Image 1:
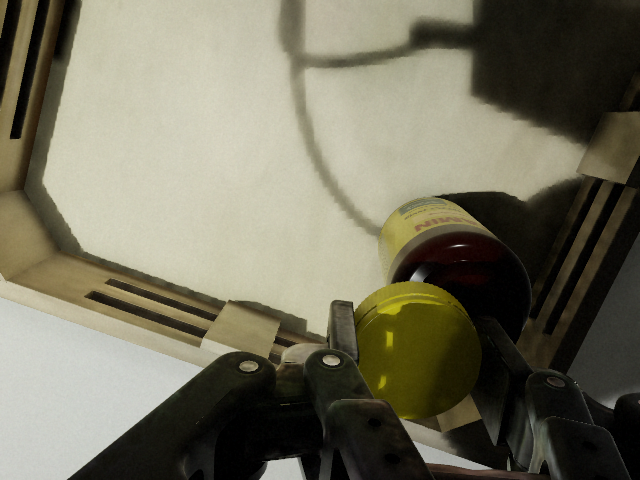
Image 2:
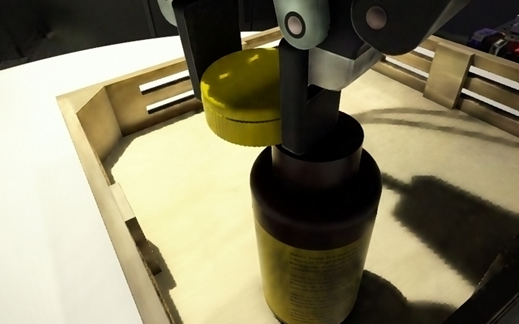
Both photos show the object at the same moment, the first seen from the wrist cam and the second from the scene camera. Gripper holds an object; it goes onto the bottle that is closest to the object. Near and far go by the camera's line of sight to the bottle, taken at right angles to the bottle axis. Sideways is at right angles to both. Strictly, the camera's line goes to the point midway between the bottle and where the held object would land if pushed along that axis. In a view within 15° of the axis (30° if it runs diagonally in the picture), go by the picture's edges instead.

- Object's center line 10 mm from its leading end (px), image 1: [413, 355]
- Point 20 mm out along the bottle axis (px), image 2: [319, 80]
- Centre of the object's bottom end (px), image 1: [408, 340]
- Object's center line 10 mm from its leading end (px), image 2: [259, 86]
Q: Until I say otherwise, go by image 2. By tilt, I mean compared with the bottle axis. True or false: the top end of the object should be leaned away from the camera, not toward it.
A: True
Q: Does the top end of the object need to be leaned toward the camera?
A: No
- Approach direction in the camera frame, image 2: [0.07, 0.75, 0.66]
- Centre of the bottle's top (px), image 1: [472, 322]
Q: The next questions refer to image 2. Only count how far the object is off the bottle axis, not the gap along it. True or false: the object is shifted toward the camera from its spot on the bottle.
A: False
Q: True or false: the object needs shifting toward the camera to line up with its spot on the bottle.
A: True
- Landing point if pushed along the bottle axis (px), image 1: [407, 334]
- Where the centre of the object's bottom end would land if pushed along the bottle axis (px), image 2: [261, 120]
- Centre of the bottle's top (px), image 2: [316, 131]
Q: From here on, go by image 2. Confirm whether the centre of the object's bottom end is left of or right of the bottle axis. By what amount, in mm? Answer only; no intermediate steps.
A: Left, 19.5 mm
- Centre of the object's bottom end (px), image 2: [261, 109]
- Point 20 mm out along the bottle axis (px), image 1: [487, 348]
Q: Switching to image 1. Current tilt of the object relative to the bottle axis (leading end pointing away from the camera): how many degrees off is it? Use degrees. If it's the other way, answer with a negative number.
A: -3.9
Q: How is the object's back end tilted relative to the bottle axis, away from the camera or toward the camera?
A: Away
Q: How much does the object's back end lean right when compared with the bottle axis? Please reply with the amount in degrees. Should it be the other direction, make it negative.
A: +0.8
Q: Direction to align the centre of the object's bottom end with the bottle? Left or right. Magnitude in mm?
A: Right, 20.7 mm
